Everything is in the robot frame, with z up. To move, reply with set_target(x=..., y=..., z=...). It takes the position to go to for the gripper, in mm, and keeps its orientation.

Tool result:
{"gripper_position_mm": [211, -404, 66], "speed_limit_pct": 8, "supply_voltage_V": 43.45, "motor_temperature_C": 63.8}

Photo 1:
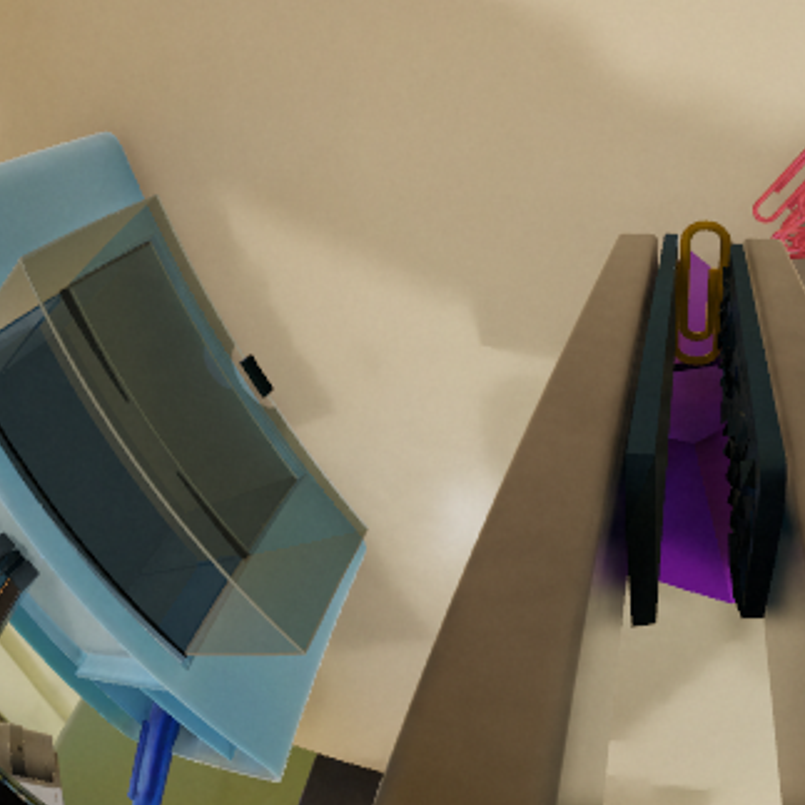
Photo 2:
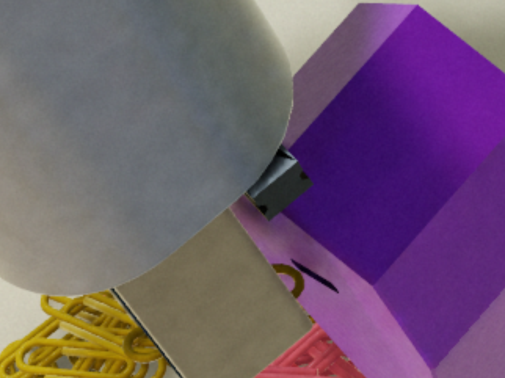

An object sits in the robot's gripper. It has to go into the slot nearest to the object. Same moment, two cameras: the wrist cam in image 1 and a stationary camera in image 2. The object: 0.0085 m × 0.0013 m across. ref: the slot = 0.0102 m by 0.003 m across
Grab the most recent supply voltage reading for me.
43.45 V
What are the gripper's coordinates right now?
[211, -404, 66]
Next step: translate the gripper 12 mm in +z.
set_target(x=211, y=-404, z=78)
